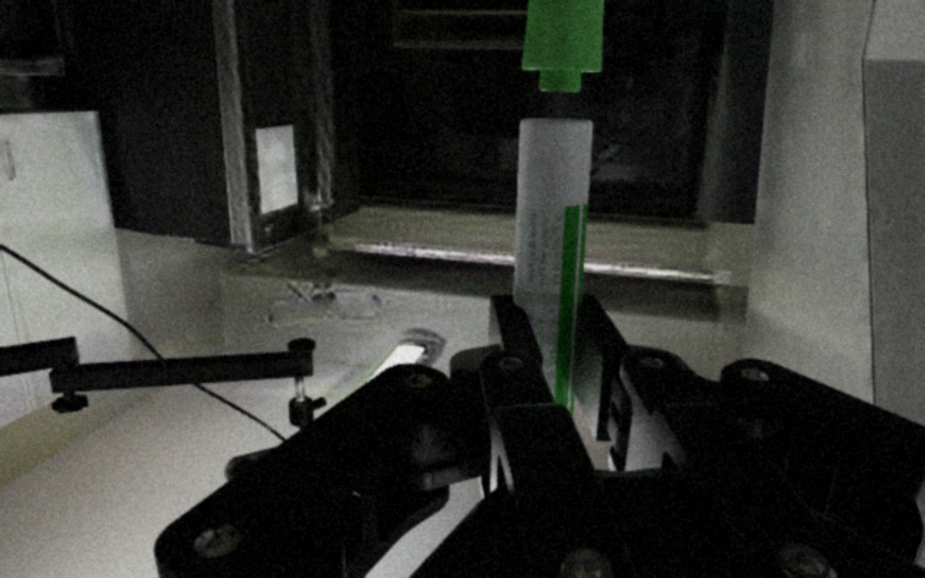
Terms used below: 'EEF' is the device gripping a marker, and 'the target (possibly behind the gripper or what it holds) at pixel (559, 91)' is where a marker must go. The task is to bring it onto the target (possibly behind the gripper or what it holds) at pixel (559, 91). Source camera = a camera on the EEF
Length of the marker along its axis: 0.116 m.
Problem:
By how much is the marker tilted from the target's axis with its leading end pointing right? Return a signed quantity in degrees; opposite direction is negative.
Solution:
-1

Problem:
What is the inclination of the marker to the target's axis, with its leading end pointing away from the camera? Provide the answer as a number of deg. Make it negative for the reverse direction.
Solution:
1
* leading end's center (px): (556,119)
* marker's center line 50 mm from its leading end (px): (546,320)
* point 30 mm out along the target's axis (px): (551,215)
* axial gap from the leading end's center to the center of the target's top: 6.3 mm
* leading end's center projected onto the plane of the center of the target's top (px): (558,91)
